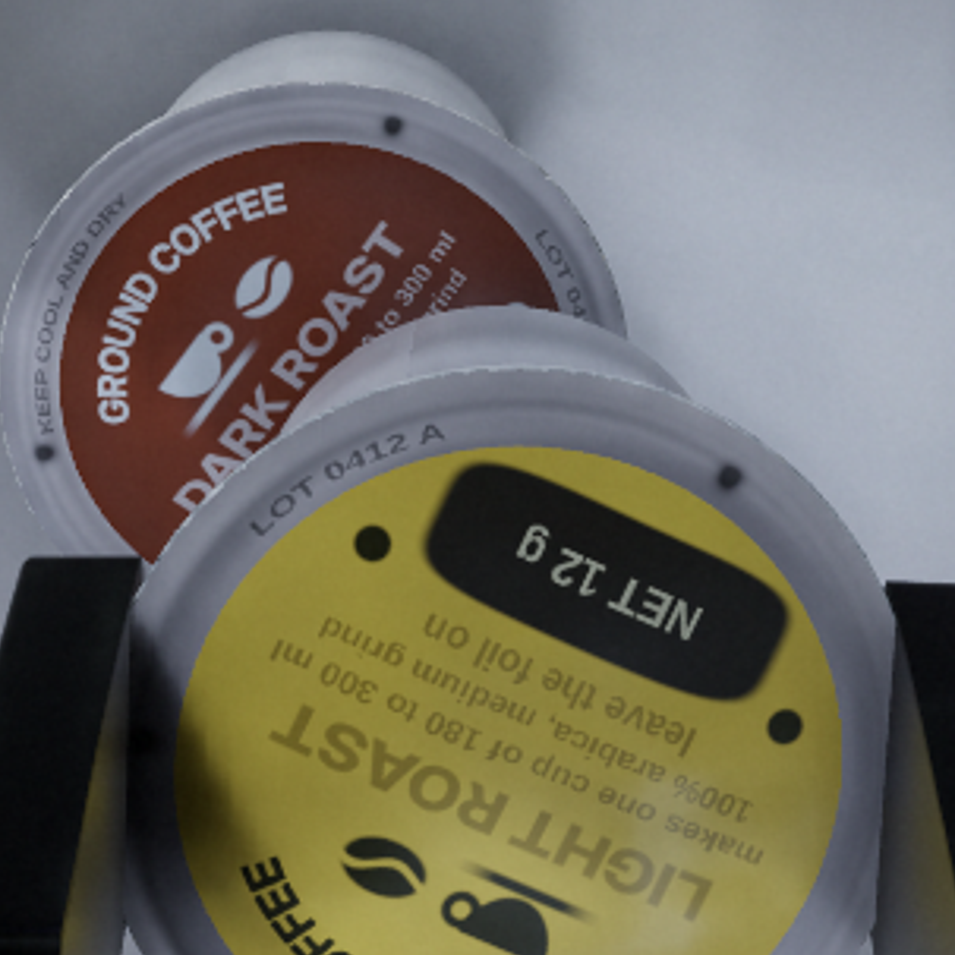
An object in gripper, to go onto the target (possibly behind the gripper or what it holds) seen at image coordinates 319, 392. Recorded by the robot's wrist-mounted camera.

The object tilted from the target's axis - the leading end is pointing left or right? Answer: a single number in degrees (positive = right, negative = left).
+0.5

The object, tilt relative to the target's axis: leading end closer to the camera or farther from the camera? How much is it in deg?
5.9 degrees farther

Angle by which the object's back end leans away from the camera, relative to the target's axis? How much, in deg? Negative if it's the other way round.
-5.9

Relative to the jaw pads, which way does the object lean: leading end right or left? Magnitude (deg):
0.8 degrees left

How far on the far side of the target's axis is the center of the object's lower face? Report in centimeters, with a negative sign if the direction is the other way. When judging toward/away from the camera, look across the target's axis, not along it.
+0.68

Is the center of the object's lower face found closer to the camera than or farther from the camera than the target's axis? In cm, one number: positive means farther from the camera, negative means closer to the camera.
+0.68

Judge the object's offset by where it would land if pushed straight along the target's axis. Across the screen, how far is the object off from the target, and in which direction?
13.7 mm to the right

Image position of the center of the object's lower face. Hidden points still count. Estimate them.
(495, 537)

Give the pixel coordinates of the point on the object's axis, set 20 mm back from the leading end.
(502, 628)

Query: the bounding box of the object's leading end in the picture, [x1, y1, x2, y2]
[251, 302, 734, 768]

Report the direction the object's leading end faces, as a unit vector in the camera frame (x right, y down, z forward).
[-0.10, -0.13, 0.99]

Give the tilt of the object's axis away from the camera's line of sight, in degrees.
18.2

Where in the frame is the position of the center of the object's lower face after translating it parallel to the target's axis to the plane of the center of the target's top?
(490, 468)

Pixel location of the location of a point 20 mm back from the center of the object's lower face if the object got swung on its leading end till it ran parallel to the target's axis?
(504, 656)
